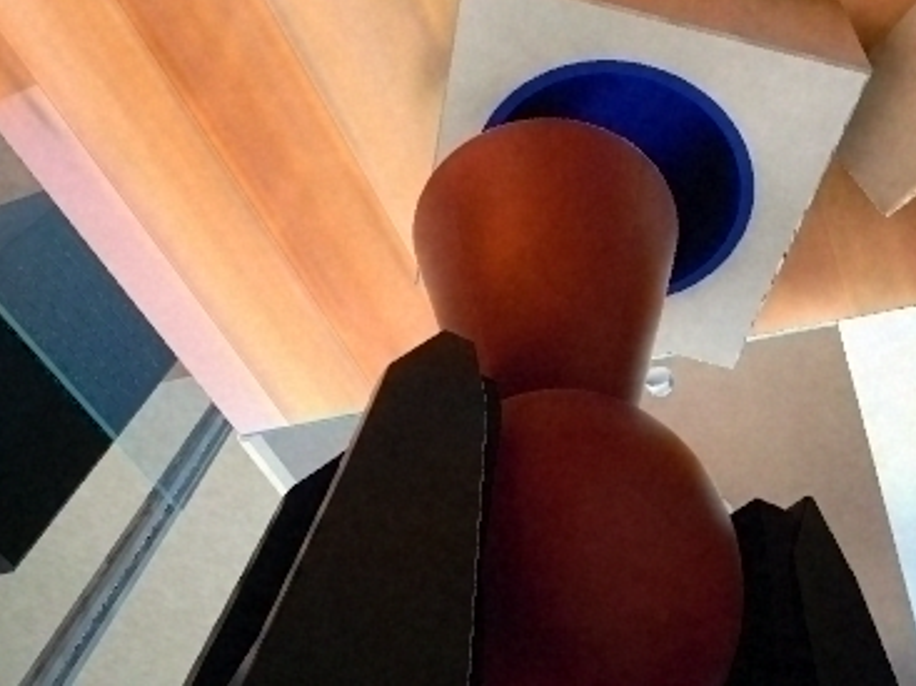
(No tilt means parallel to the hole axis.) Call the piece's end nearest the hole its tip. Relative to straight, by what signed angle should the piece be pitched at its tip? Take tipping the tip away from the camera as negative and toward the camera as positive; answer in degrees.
+2°

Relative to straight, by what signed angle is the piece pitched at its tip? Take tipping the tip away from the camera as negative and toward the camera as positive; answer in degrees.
-2°

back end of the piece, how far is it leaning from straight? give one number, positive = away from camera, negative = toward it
-2°

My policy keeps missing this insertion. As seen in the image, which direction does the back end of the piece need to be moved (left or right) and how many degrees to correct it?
Left, 11 degrees

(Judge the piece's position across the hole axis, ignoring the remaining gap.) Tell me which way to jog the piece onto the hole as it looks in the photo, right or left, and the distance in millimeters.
Right, 8 millimeters
